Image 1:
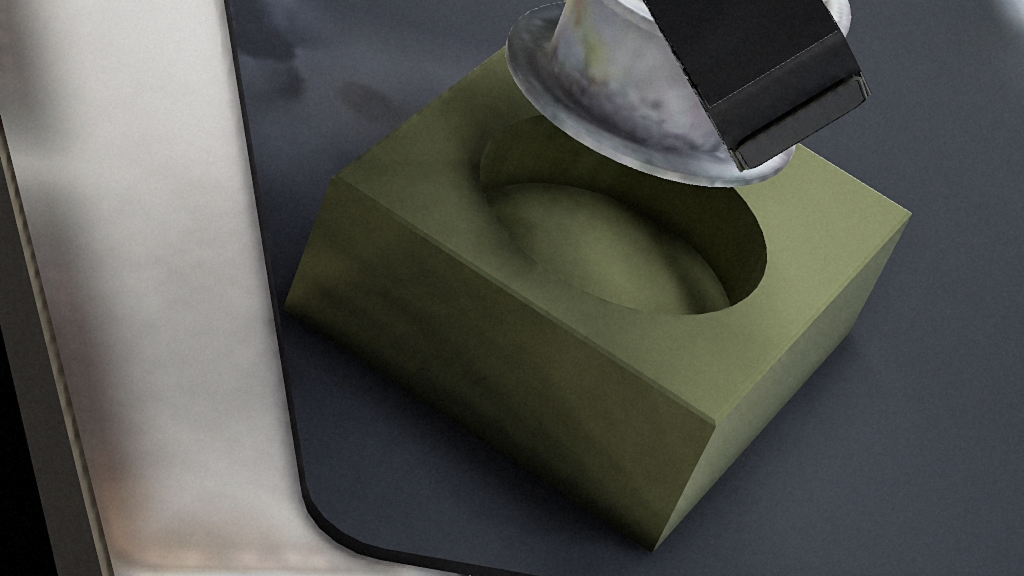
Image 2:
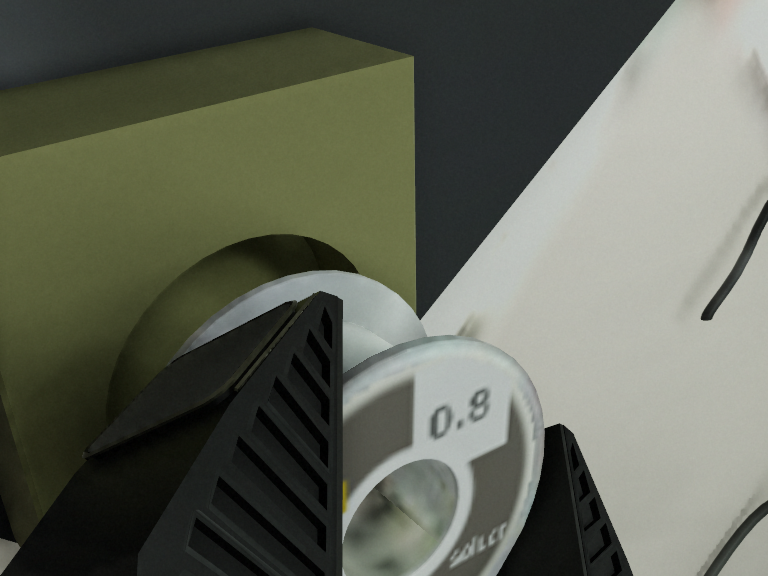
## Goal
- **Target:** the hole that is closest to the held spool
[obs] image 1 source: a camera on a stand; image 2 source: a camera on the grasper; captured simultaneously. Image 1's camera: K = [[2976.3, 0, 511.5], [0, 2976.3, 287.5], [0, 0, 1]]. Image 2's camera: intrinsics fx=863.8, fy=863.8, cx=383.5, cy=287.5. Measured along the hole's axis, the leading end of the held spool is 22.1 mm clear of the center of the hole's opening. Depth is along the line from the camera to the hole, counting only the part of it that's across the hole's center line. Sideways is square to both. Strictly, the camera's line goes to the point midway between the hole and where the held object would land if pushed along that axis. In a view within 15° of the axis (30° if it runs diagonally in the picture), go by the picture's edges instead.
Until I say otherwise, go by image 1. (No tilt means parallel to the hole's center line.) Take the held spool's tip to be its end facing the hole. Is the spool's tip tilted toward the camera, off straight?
Yes.

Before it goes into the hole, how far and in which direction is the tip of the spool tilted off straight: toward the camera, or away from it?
3° toward the camera

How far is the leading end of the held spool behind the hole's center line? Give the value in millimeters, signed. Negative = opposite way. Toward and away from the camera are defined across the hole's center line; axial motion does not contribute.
5

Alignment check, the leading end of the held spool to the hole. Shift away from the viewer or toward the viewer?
toward

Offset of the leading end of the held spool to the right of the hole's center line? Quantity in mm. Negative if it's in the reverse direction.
-4

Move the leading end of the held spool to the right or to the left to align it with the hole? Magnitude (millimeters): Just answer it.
right, 4 mm
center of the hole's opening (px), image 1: (624, 210)
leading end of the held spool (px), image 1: (648, 99)
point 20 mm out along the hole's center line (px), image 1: (660, 130)
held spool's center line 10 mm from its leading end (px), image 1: (667, 55)
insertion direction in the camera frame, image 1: [-0.31, 0.73, 0.60]
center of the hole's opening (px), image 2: (253, 376)
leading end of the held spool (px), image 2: (292, 429)
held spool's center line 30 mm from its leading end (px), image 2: (404, 525)
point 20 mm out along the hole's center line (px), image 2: (314, 427)
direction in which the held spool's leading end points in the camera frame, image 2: [-0.61, -0.33, 0.72]
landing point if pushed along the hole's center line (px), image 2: (226, 372)
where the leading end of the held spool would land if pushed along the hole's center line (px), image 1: (609, 188)
